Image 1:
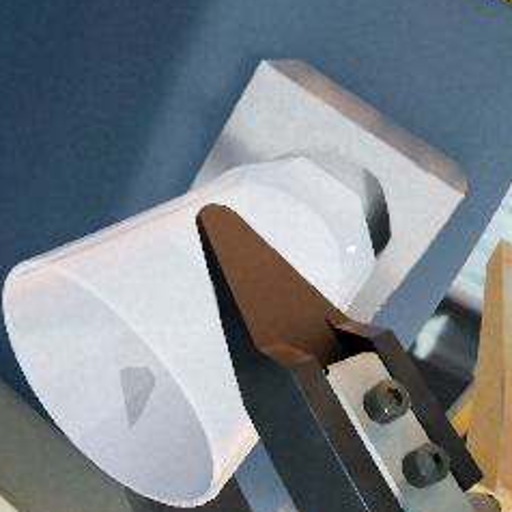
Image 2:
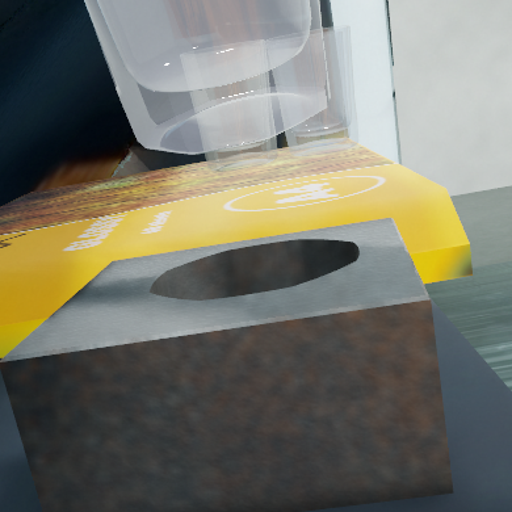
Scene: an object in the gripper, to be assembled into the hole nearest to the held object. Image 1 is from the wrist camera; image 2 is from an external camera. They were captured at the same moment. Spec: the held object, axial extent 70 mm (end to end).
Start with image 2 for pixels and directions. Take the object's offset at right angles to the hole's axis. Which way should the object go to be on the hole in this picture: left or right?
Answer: left

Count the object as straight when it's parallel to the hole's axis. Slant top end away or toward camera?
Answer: away

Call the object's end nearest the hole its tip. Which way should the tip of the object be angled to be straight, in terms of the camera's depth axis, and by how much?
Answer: Toward the camera, 13°

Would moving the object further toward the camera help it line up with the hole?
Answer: Yes

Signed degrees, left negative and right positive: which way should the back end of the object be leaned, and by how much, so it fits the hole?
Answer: +4°

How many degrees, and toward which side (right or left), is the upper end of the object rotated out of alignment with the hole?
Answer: 4° to the left
